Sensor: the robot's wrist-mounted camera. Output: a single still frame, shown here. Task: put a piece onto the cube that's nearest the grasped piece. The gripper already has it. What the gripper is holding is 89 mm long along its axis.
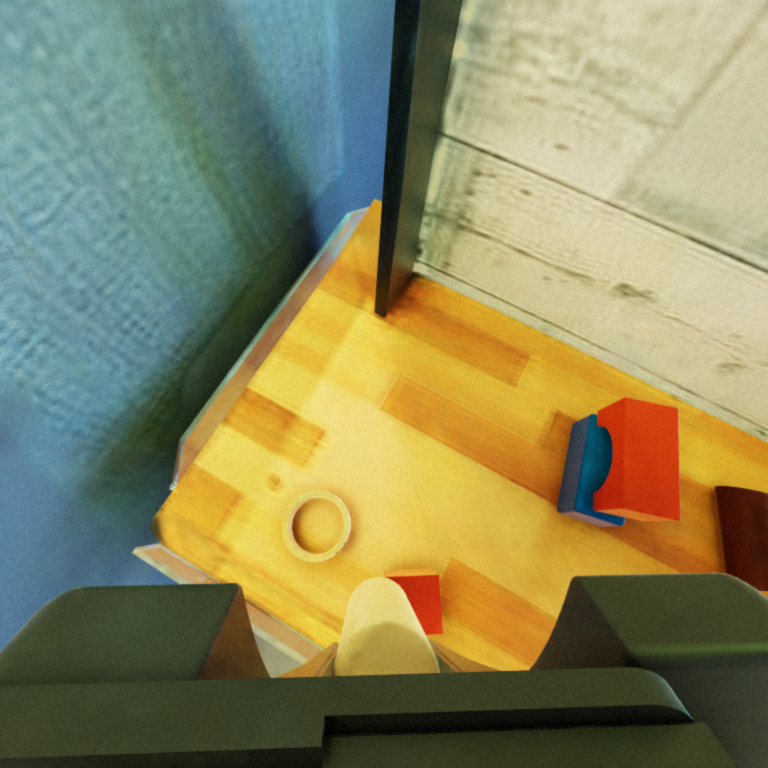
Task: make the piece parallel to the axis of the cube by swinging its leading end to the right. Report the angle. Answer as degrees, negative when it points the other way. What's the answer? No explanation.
1

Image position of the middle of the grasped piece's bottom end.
(378, 610)

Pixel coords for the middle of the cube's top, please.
(413, 605)

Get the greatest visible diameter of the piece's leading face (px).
69 px

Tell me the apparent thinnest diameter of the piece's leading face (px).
62 px

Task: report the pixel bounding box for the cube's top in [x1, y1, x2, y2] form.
[385, 574, 443, 637]

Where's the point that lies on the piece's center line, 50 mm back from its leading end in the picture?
(381, 641)

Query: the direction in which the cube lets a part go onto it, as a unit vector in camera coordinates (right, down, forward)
[-0.03, 0.32, 0.95]

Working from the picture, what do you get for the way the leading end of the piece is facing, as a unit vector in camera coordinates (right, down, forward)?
[-0.04, 0.30, 0.95]

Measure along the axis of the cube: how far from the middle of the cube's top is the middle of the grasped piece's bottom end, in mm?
Hard to tell from nearly end-on: roughly 18 to 43 mm. A side view would settle it.

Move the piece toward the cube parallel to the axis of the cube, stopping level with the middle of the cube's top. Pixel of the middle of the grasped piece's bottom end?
(377, 601)
